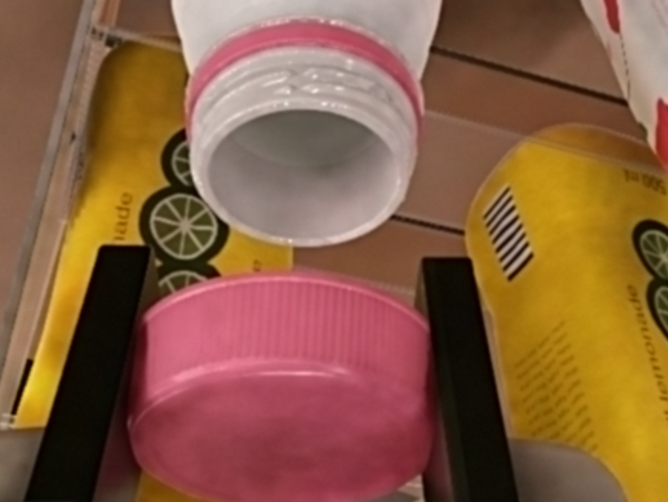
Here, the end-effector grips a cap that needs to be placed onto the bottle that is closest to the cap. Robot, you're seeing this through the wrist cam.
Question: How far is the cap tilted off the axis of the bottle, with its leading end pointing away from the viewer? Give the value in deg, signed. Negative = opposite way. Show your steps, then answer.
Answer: If it were straight, the cap would be seen about 58° from end-on
It's seen about 60° from end-on
Its back end leans 60 - 58 = 2° away from the viewer, so its leading end points toward the viewer
Answer: -2
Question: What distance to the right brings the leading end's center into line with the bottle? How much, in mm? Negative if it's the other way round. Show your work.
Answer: Leading end at [286, 363], bottle at [303, 180]
Gap along the axis ≈ 33.8 mm
Pushed straight on, it lands at [292, 177]
Its miss has a component of 11.4 px to the left
Scale that way ≈ 6.2 px/mm
Offset = 11.4 / 6.2 = 1.8 mm
Answer: +1.8
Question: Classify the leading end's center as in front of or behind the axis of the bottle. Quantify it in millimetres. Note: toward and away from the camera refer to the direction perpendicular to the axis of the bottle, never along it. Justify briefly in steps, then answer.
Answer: Leading end at [286, 363], bottle at [303, 180]
Gap along the axis ≈ 33.8 mm
Pushed straight on, it lands at [292, 177]
Its miss has a component of 2.6 px toward the viewer
Scale that way ≈ 4.28 px/mm
Offset = 2.6 / 4.28 = 0.6 mm
Answer: In front, 0.6 mm
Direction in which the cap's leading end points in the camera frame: [0.00, -0.70, 0.72]
